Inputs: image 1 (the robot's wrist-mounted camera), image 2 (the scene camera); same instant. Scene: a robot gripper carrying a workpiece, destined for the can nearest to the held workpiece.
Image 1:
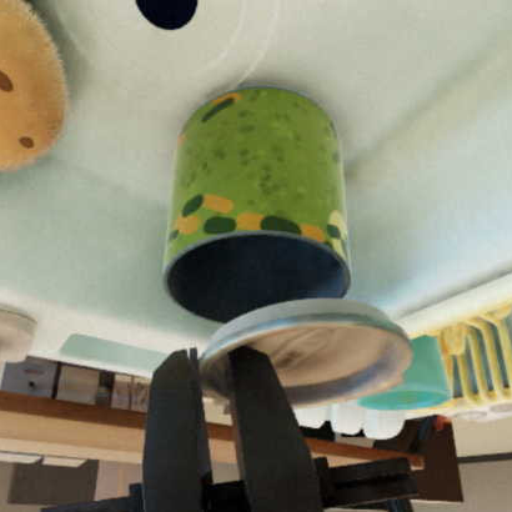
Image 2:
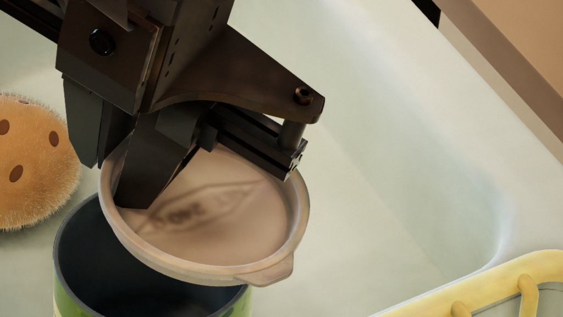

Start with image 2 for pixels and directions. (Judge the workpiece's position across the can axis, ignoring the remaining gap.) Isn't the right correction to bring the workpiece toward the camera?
No

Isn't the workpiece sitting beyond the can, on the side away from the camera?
No

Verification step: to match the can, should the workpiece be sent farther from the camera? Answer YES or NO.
YES

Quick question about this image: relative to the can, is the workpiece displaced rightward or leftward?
It's displaced rightward.

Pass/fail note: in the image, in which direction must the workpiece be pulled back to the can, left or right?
Left

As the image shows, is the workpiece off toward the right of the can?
Yes

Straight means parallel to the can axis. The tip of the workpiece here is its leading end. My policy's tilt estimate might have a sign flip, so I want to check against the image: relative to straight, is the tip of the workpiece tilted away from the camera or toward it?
The tip is tilted toward the camera.

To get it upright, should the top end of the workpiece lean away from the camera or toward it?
toward

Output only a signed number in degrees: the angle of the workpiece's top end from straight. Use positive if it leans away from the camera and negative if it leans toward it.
2

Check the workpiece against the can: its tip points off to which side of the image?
Left

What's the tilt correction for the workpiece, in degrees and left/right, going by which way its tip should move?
7° right

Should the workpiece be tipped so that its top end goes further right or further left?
left
